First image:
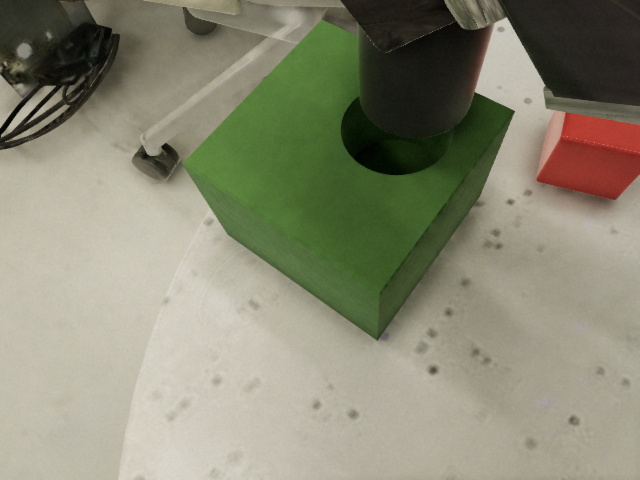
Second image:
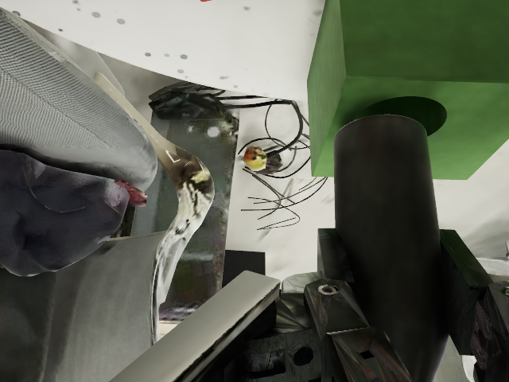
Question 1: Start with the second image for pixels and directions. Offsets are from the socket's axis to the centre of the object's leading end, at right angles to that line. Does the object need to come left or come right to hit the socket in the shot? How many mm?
Right, 7 mm
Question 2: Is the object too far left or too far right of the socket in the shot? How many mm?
Left, 7 mm
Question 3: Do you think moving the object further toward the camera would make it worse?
Yes
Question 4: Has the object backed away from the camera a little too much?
No
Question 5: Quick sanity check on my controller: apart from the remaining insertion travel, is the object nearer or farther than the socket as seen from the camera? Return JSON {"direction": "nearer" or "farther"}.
{"direction": "nearer"}
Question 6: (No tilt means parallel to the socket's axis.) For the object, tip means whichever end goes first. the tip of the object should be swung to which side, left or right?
left
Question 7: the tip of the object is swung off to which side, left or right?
right
